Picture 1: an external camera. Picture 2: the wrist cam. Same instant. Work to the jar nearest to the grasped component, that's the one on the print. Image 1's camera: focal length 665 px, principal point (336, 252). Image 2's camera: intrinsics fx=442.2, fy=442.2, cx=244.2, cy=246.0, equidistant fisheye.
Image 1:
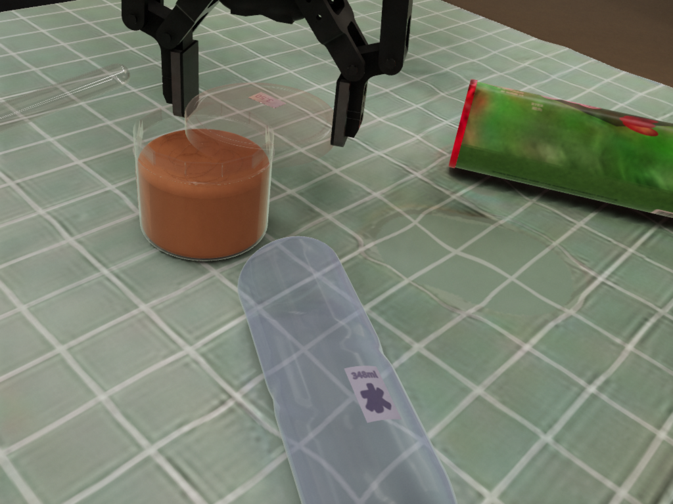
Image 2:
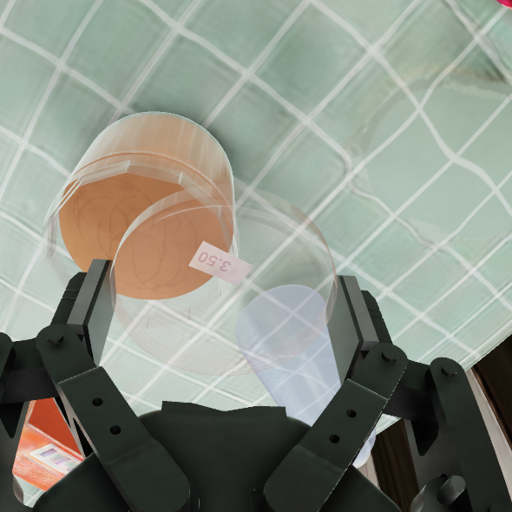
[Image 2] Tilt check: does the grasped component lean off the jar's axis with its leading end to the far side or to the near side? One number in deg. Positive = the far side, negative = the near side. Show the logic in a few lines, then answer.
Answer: Leading end at (223, 284)
10 mm back along its center line: (223, 301)
If it were straight, that would be at (223, 302)
The difference has a component of 0.1 px to the near side
At about 2.14 px/mm, that's 0.1 / 2.14 = 0.0 mm
Its back end leans asin(0.0 / 10) = 0° that way
Answer: 0
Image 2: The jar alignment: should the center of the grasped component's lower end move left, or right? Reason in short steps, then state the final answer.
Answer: Leading end at (223, 284), jar at (137, 259)
Gap along the axis ≈ 8.9 mm
Pushed straight on, it lands at (223, 270)
Its miss has a component of 87.3 px right
Scale that way ≈ 2.57 px/mm
Offset = 87.3 / 2.57 = 34.0 mm
Answer: left
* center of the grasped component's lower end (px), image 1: (261, 130)
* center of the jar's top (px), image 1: (205, 130)
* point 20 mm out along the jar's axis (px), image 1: (205, 97)
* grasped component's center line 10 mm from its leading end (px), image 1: (262, 113)
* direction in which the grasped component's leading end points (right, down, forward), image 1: [-0.10, 0.79, 0.60]
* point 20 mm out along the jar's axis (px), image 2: (128, 291)
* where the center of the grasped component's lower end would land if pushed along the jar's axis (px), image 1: (260, 144)
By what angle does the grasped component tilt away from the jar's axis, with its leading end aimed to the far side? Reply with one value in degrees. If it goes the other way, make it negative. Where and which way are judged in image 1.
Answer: -1
